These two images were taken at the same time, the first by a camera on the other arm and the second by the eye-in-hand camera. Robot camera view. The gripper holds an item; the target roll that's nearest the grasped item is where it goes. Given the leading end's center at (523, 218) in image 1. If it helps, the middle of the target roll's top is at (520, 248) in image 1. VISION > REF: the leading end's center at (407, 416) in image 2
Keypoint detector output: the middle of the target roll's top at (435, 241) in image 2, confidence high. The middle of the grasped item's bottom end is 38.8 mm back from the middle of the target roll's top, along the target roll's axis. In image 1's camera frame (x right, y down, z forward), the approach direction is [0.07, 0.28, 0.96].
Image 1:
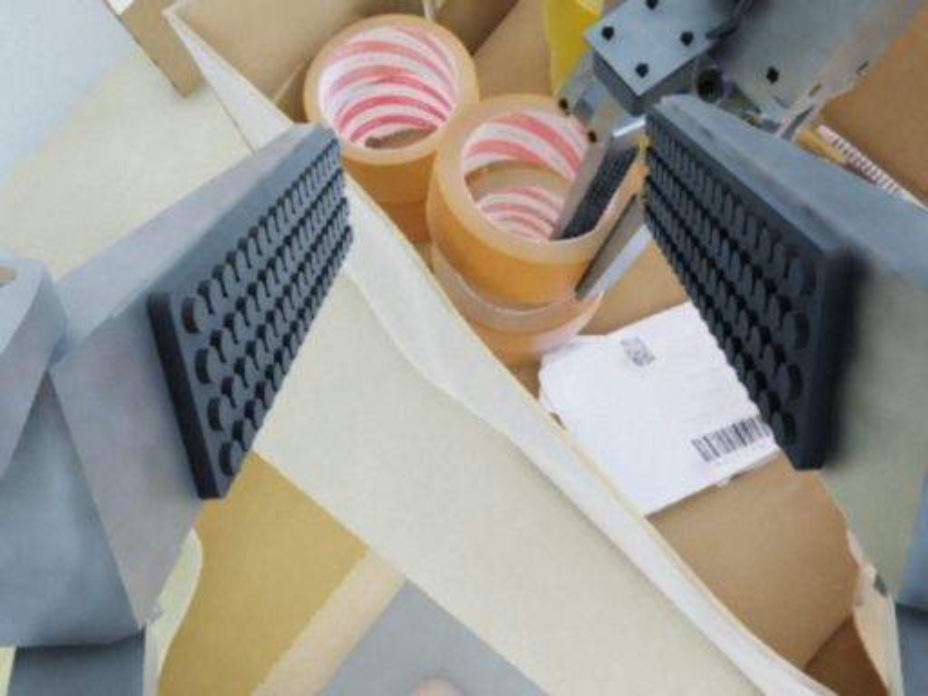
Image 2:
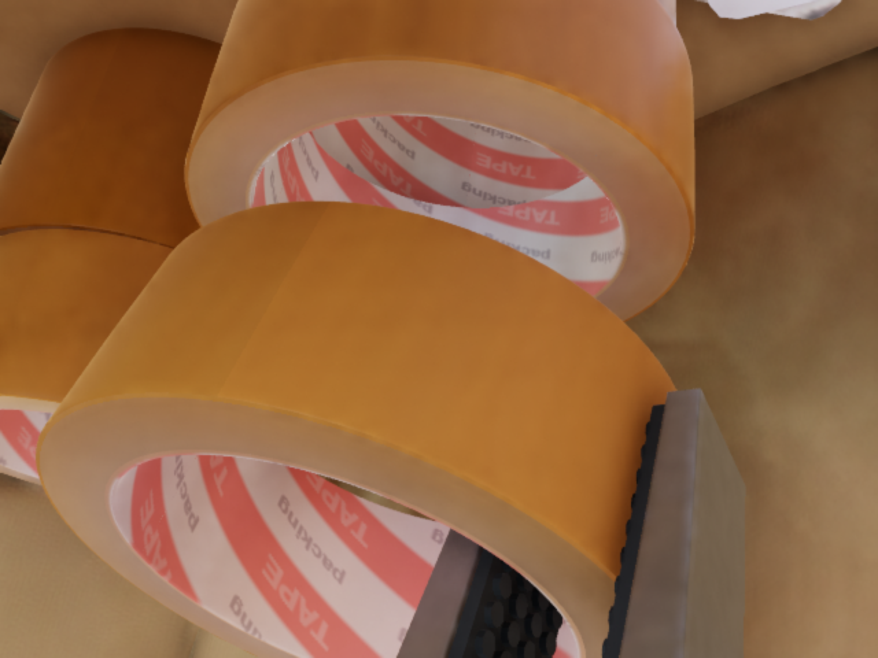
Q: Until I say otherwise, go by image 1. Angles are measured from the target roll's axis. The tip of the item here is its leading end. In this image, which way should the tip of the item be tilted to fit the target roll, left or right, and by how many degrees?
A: Right, 13 degrees
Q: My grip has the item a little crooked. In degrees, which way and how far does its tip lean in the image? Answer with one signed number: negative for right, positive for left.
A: 13°
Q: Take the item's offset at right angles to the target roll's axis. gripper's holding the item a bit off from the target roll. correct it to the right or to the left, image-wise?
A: to the left
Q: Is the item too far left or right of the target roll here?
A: right
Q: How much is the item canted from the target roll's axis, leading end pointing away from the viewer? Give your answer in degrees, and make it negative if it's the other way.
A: -10
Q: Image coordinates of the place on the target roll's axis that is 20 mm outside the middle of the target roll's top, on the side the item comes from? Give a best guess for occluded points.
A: (520, 233)
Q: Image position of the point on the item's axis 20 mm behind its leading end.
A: (532, 194)
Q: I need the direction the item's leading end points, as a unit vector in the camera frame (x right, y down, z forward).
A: [-0.16, 0.43, 0.89]
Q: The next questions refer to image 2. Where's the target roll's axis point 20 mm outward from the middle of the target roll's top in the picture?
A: (421, 328)
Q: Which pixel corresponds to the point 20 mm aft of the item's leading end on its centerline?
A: (370, 511)
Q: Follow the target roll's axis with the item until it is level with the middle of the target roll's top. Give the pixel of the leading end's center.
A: (434, 237)
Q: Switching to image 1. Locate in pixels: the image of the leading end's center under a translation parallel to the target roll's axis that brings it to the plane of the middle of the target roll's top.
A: (523, 248)
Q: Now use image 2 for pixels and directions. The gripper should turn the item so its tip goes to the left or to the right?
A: So the tip goes to the left.
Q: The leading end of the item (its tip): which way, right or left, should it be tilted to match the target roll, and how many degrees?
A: Left, 11°
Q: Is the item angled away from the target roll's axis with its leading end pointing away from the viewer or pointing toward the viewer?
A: Away
